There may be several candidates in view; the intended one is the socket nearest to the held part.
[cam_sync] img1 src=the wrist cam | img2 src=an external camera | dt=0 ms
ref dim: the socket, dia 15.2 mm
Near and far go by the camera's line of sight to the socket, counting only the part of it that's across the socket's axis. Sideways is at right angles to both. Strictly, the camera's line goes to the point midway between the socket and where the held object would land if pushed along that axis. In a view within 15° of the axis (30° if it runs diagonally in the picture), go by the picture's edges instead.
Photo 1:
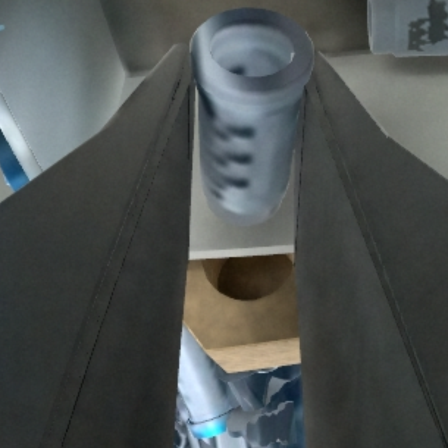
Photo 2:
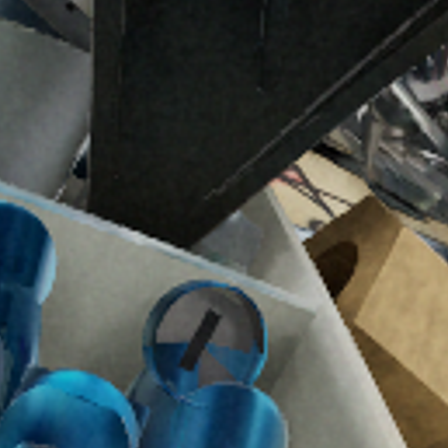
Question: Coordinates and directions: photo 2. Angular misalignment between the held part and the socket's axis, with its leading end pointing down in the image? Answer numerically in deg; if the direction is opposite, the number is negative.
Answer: -10
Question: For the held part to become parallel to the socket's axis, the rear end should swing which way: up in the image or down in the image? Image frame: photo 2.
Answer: Up
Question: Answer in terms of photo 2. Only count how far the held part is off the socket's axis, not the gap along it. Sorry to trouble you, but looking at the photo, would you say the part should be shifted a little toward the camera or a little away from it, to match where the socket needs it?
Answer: toward
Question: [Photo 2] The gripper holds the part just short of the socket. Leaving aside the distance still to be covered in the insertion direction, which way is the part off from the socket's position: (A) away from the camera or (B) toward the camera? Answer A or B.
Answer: A
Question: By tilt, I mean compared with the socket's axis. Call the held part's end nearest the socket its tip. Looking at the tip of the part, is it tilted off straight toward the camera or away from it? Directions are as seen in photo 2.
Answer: Toward
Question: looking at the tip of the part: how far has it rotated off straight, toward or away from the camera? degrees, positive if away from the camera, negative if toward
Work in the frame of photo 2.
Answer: -10°
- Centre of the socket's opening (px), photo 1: [247, 254]
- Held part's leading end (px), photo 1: [243, 194]
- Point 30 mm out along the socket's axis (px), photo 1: [222, 180]
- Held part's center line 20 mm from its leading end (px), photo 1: [248, 104]
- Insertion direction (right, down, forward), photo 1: [0.03, 0.53, 0.85]
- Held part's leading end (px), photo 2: [244, 261]
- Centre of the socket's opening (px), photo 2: [323, 280]
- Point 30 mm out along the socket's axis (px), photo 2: [179, 160]
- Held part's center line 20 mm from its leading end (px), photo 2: [130, 198]
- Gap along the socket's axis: 11.3 mm
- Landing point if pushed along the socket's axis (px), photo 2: [296, 305]
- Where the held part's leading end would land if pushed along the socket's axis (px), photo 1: [251, 221]
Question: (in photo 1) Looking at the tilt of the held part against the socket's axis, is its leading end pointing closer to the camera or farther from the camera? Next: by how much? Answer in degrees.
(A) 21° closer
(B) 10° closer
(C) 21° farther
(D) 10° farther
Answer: B
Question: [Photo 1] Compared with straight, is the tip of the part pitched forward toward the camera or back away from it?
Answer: The tip is pitched forward toward the camera.
